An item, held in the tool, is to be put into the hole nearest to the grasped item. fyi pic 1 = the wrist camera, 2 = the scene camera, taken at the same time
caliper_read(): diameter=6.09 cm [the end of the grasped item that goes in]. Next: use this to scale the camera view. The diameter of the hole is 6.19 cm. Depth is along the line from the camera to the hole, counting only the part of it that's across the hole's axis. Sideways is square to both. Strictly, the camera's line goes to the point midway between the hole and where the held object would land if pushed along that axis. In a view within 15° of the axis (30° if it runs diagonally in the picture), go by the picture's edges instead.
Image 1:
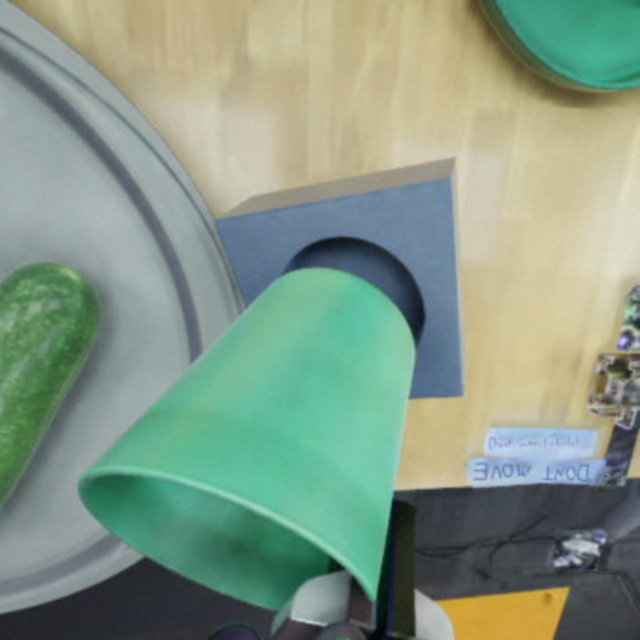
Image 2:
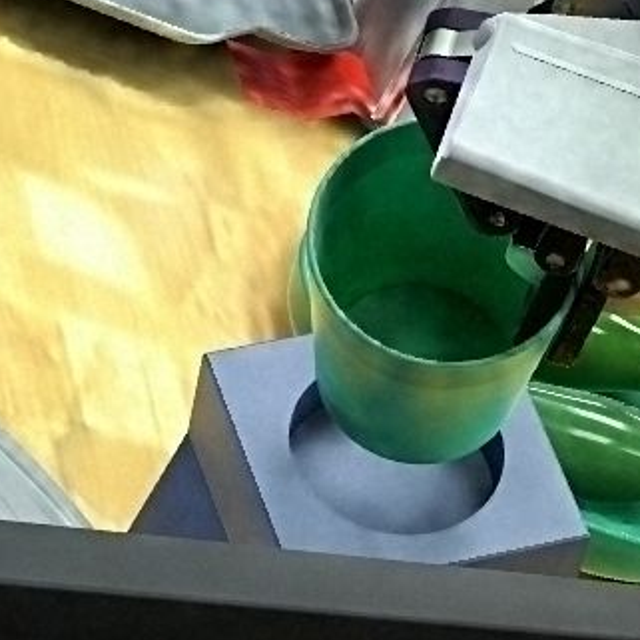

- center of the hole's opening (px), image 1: [348, 316]
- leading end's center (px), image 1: [336, 340]
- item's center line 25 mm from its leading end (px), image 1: [311, 389]
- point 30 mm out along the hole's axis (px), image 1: [329, 353]
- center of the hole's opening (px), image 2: [396, 444]
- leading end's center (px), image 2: [417, 372]
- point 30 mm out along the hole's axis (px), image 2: [413, 382]
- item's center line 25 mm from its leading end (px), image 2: [425, 335]
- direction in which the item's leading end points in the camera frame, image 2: [-0.08, 0.43, 0.90]
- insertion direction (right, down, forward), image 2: [-0.14, 0.60, 0.79]
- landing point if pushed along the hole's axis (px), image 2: [402, 430]
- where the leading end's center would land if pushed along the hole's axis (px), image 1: [353, 306]

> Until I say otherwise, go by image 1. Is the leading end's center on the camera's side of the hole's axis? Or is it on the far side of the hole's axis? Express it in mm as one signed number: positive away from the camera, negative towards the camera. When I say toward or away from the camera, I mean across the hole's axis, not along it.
-5.0

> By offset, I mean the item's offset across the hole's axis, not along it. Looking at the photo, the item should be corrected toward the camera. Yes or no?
No

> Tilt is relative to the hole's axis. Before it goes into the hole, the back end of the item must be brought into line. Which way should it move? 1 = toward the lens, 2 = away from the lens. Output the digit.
1

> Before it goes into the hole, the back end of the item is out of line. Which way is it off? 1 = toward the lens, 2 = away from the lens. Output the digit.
2

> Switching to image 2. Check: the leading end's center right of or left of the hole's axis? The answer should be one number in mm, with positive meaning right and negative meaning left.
0.5

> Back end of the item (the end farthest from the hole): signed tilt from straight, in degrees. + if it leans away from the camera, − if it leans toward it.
-12°

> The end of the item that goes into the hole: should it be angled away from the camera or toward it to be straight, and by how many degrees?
Toward the camera, 12°
